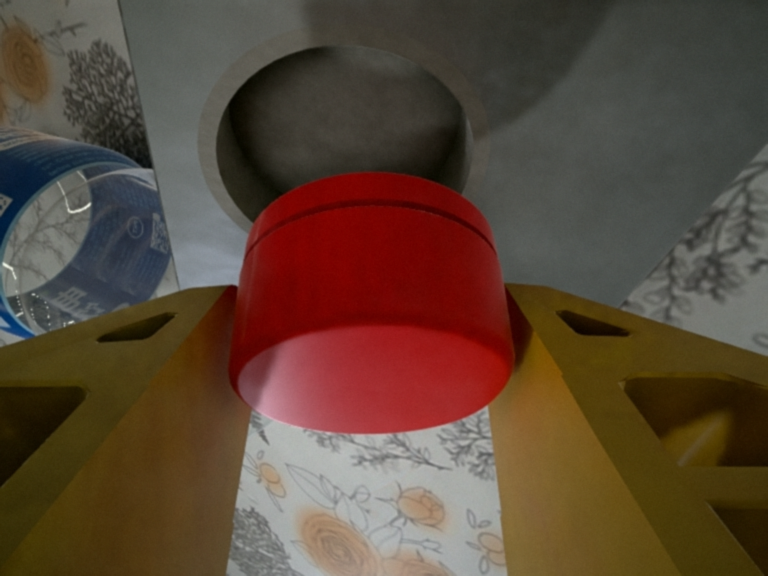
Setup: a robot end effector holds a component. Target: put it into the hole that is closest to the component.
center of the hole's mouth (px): (347, 171)
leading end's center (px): (371, 262)
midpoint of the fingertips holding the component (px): (372, 314)
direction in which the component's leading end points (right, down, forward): [-0.03, -0.83, 0.56]
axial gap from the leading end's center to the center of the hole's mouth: 10.7 mm
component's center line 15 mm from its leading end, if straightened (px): (375, 371)
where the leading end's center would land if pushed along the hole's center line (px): (369, 202)

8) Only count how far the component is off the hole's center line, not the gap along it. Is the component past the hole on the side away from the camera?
Yes

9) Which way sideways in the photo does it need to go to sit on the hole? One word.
left

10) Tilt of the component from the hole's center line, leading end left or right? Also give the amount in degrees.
0 degrees

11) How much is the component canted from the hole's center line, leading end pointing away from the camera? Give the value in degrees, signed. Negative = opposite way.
-4

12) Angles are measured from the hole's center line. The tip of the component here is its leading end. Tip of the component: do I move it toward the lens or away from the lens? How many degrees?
Away from the lens, 4°
